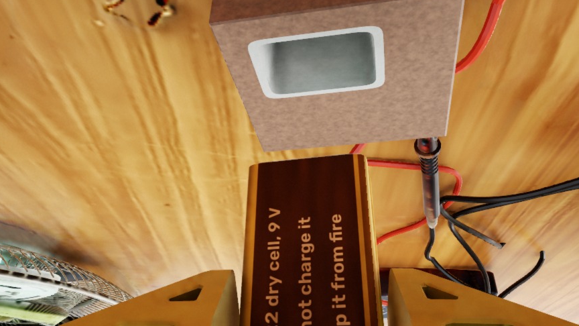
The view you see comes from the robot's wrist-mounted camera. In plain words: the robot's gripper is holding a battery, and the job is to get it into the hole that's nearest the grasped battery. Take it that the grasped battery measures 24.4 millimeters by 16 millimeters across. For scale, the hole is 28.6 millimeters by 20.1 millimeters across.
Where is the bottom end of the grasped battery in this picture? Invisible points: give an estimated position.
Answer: [311, 174]
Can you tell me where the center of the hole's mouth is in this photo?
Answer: [318, 65]
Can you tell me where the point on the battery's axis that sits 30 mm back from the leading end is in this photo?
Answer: [313, 320]
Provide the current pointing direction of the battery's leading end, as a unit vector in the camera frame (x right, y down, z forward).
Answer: [0.02, -0.83, 0.55]
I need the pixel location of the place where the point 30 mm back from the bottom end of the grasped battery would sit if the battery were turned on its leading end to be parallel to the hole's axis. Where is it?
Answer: [313, 320]
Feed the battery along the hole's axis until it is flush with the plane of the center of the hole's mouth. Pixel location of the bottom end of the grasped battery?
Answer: [309, 58]
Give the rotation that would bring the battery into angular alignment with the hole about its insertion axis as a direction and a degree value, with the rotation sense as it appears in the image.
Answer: clockwise 2 deg
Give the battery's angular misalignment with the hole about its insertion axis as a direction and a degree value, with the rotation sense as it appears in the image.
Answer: anticlockwise 2 deg
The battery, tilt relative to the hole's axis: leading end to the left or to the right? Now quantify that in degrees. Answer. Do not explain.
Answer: 0°
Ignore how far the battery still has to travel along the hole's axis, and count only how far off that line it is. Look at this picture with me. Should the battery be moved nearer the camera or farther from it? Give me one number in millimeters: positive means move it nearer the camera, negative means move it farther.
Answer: -2.6 mm
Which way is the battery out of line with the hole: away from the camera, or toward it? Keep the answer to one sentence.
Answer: It is out of line toward the camera.
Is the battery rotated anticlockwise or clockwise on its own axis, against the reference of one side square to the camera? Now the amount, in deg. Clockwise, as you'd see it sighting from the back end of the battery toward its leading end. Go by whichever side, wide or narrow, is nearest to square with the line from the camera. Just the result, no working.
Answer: Anticlockwise, 10°
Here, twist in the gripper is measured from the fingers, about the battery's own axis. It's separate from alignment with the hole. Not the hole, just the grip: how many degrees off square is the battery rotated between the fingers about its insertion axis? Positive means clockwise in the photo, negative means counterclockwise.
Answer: -9°
